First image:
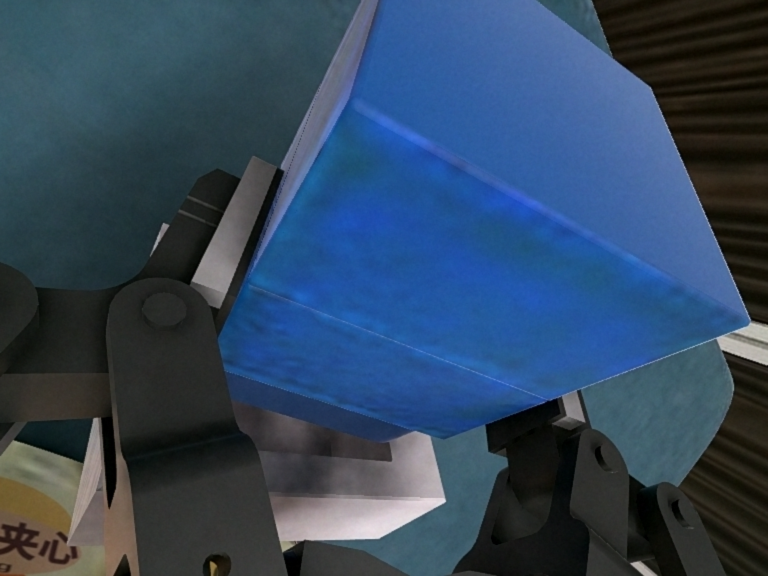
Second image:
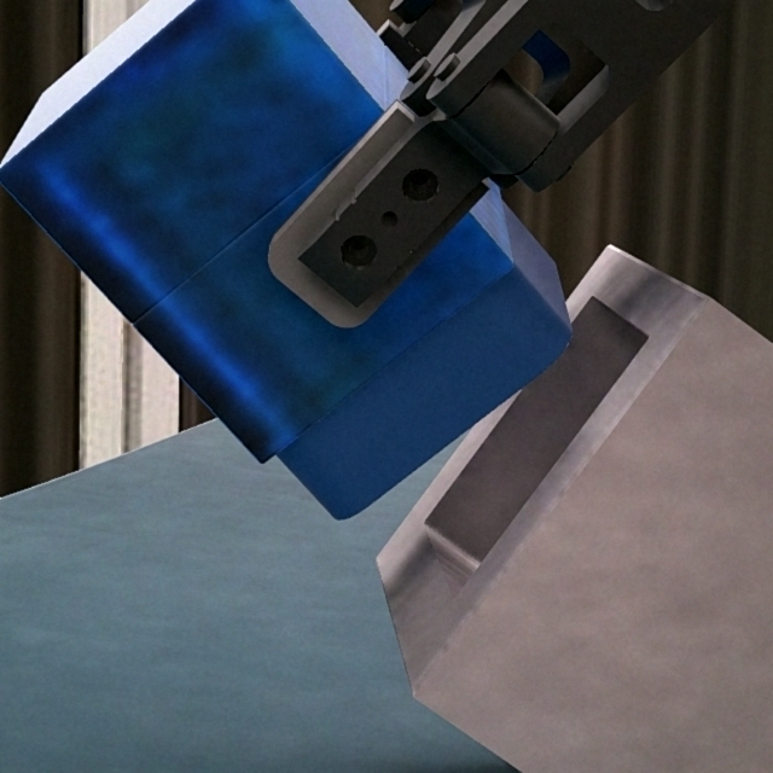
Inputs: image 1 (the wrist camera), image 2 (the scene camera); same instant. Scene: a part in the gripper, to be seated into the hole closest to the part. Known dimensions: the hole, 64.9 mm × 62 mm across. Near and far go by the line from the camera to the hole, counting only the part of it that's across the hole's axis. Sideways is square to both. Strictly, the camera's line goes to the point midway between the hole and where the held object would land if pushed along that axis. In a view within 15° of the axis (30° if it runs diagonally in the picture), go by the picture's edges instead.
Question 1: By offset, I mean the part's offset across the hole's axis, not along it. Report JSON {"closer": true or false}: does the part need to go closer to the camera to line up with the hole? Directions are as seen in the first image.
{"closer": true}
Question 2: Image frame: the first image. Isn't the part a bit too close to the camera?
No
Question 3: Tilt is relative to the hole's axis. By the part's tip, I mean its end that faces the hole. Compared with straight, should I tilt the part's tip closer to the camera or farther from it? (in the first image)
Closer to the camera.
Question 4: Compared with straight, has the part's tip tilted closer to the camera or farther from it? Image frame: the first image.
Farther from the camera.
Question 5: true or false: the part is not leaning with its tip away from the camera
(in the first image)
false
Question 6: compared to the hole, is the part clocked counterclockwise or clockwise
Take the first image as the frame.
clockwise
